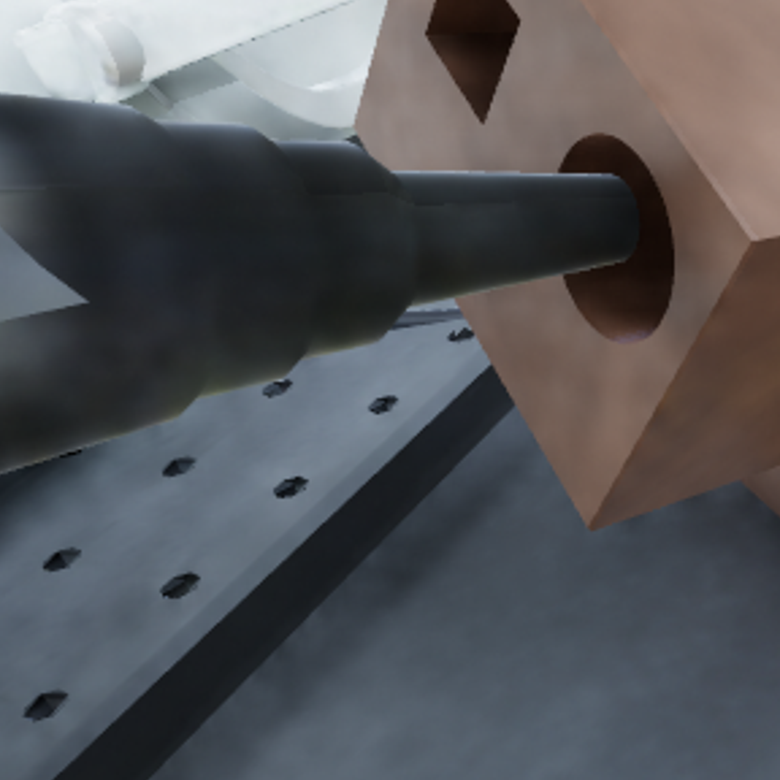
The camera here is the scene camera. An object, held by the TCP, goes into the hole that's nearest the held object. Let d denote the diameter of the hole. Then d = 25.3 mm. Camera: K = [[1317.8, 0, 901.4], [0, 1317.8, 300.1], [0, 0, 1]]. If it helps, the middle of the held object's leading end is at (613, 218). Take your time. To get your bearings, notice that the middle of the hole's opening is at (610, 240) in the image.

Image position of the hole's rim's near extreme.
(671, 230)

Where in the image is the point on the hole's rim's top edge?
(590, 134)

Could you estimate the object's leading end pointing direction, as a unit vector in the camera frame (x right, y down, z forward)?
[0.68, -0.13, 0.72]

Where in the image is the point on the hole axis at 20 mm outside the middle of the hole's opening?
(453, 267)

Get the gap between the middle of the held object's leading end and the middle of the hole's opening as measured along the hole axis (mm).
2.9 mm

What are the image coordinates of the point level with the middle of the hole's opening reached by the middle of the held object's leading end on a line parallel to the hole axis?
(634, 215)

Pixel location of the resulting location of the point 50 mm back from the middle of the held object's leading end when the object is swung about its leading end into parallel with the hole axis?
(129, 295)

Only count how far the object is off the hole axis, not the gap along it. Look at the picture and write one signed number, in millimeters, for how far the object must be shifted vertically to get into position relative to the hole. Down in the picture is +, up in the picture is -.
+2.4 mm

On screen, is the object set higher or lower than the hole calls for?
higher

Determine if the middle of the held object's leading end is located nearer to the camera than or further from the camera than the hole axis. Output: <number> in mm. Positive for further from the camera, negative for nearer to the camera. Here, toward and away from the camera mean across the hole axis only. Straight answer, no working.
-6.0

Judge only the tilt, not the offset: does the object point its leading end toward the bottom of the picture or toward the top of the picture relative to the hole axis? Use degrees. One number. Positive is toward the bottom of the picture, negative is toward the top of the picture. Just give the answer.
+3

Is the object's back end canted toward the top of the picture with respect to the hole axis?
Yes

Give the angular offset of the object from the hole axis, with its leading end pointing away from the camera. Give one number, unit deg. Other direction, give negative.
+1
